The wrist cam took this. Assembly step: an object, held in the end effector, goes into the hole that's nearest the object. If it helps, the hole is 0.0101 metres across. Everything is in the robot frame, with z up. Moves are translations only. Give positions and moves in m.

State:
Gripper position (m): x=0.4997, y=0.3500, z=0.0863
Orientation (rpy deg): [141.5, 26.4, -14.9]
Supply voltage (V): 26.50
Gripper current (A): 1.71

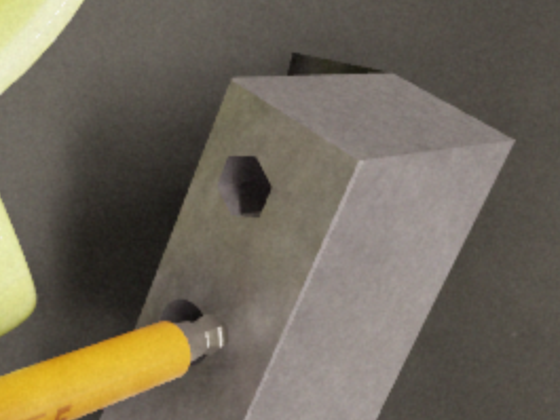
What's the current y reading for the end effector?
0.3500 m
